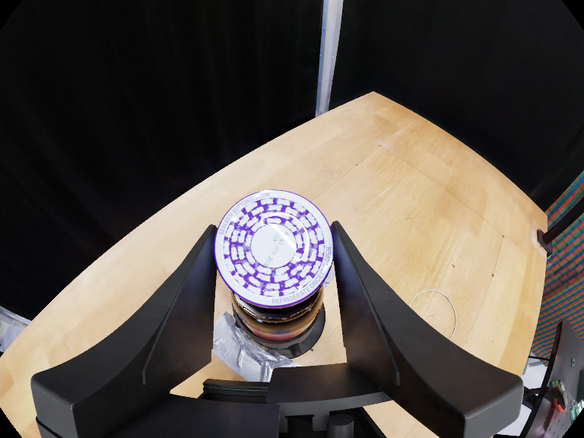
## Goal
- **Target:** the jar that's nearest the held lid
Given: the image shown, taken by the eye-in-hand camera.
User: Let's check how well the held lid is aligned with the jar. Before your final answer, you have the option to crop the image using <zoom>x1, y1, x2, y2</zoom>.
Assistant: <zoom>150, 130, 380, 360</zoom>
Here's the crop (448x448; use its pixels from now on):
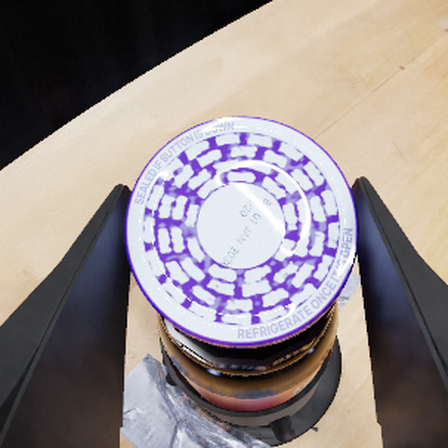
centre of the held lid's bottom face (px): [241, 230]
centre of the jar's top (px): [244, 274]
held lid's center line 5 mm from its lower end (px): [240, 226]
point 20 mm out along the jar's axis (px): [242, 248]
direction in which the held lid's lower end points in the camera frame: [-0.04, 0.32, 0.95]
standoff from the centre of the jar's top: 20 mm
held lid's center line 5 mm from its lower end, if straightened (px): [241, 222]
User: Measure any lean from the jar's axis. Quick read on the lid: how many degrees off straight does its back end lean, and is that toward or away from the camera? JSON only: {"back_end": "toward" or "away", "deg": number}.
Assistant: {"back_end": "toward", "deg": 15}
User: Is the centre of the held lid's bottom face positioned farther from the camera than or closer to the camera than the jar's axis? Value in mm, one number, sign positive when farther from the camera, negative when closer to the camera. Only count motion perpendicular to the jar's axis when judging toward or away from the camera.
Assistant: 5
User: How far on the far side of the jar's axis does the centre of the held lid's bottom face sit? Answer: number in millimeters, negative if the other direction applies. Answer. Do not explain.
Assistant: 5
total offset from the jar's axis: 5 mm
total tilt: 15°
